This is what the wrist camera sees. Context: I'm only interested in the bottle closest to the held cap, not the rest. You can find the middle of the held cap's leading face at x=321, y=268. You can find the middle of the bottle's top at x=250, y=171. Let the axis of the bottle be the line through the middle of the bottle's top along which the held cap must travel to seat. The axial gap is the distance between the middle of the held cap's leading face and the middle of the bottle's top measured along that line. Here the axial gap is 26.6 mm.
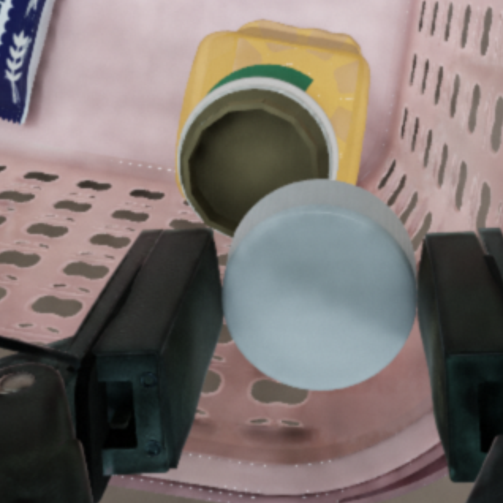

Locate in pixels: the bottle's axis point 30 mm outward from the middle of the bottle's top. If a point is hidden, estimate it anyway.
x=232, y=204
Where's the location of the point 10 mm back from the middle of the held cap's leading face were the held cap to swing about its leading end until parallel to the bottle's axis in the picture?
x=319, y=286
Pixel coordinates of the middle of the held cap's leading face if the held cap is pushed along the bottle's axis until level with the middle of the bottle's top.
x=325, y=230
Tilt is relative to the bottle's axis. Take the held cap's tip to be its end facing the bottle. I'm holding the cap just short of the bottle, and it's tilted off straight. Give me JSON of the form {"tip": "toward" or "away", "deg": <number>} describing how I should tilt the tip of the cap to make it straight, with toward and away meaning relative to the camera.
{"tip": "away", "deg": 8}
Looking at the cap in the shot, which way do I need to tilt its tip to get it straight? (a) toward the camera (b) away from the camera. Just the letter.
b
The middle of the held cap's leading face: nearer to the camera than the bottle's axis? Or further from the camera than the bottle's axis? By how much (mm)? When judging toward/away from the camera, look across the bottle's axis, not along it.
8.5 mm further
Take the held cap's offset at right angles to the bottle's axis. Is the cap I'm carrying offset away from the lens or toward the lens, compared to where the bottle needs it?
It's offset away from the lens.
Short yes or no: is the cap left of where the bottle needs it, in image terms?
No
